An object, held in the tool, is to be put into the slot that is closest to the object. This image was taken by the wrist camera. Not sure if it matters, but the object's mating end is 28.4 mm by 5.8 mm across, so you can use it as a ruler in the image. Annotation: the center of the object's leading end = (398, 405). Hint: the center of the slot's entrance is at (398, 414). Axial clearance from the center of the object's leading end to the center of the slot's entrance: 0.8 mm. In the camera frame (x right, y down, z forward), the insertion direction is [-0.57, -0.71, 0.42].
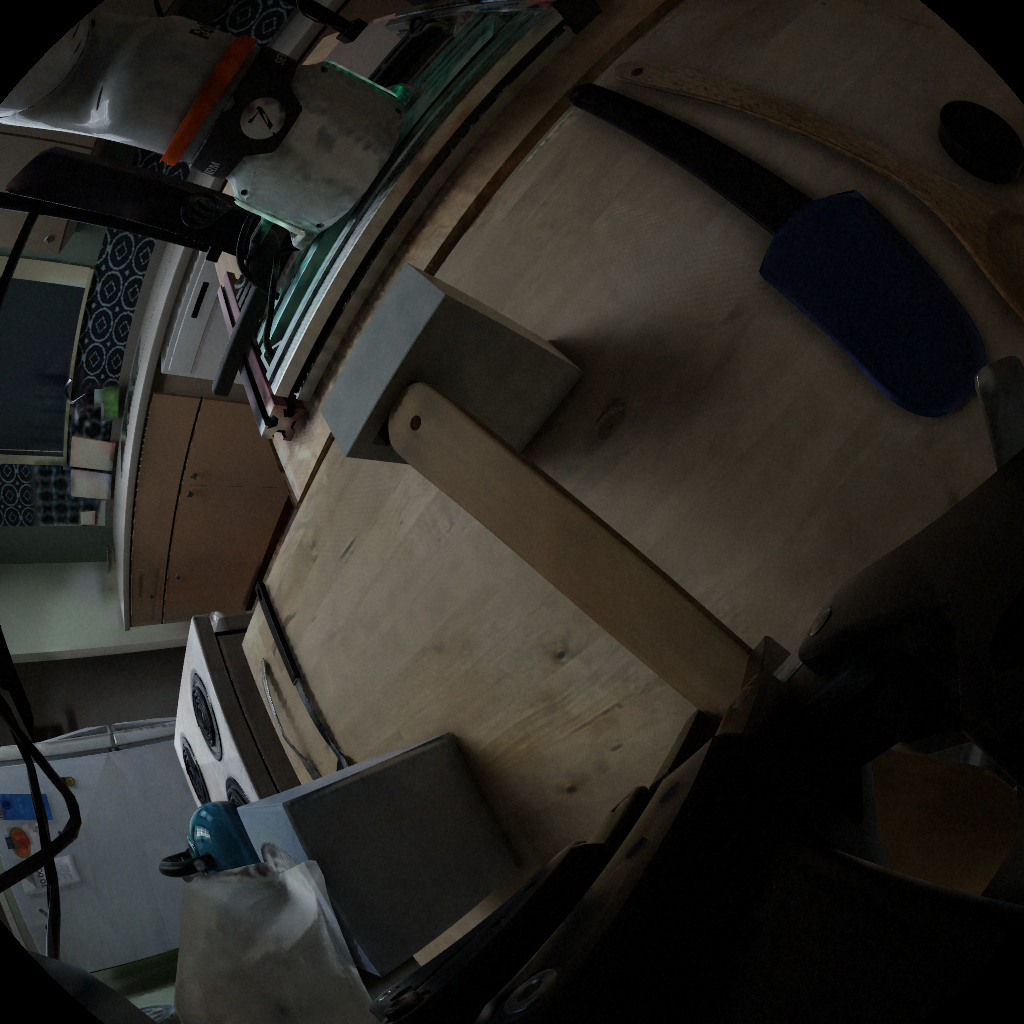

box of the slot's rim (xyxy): [370, 379, 427, 446]
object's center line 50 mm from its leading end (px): (482, 474)
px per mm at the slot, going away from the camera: 1.7
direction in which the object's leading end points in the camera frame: [-0.68, -0.58, 0.45]
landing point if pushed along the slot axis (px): (397, 404)
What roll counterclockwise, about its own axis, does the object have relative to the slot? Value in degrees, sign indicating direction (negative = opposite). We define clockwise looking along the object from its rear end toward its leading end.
0.6
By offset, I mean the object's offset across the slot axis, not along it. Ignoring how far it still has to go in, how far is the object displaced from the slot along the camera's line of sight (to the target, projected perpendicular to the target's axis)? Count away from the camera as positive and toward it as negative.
-5 mm
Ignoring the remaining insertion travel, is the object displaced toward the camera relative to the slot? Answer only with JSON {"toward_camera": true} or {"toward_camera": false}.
{"toward_camera": true}
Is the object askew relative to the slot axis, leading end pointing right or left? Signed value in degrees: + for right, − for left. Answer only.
-9.5
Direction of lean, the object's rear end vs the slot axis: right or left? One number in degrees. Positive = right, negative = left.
9.5
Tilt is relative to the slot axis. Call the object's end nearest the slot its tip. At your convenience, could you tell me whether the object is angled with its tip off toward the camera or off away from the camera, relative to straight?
Away
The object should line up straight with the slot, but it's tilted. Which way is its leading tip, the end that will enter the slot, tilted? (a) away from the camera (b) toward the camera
a
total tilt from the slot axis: 10.0°
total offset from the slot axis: 5 mm
